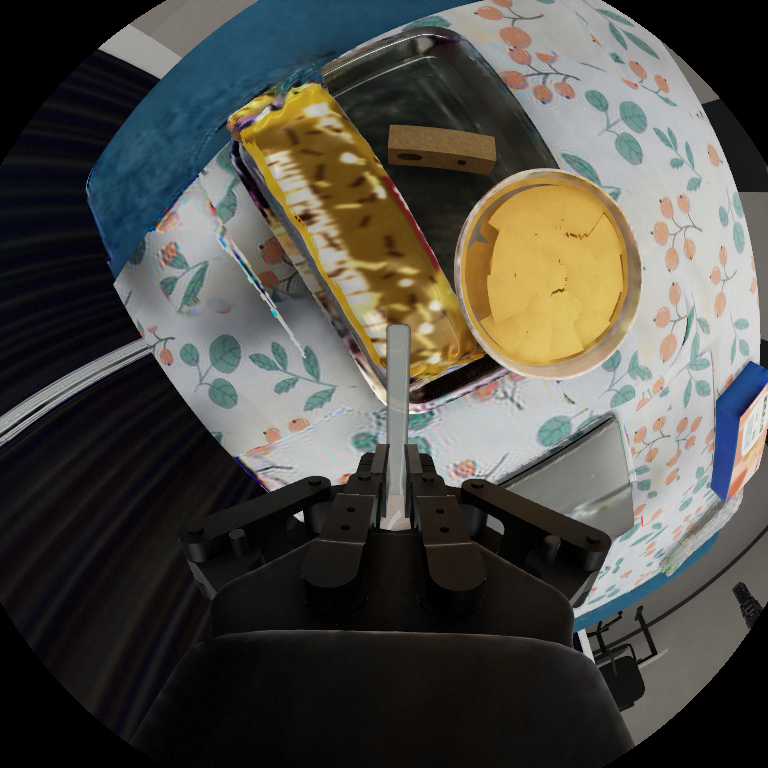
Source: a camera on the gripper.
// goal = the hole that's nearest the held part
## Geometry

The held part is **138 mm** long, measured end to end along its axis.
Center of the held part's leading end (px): (398, 323)
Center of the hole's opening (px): (409, 156)
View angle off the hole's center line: 54°
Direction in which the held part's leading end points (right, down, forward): [0.01, -1.00, -0.10]
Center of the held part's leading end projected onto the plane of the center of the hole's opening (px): (409, 151)
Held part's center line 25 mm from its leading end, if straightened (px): (394, 374)

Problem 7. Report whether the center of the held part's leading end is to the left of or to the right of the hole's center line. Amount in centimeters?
0.00 cm

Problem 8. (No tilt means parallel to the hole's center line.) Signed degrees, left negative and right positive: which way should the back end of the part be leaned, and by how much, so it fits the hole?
-4°

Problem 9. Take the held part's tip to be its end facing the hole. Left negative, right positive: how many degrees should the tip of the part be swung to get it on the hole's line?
4°

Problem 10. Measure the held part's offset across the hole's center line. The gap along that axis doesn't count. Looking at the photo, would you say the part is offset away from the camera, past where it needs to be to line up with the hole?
No

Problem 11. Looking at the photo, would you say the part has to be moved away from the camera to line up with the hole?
Yes
